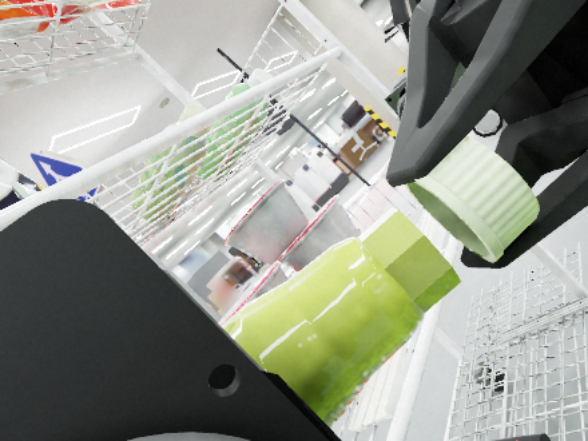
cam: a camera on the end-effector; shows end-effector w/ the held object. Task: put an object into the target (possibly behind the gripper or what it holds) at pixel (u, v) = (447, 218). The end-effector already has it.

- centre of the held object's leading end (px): [425, 243]
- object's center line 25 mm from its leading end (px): [355, 304]
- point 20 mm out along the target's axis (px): [393, 273]
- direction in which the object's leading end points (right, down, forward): [0.74, -0.67, -0.10]
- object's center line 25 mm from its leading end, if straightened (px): [360, 310]
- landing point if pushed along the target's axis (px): [447, 220]
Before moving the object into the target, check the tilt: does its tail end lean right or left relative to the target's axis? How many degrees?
4° left
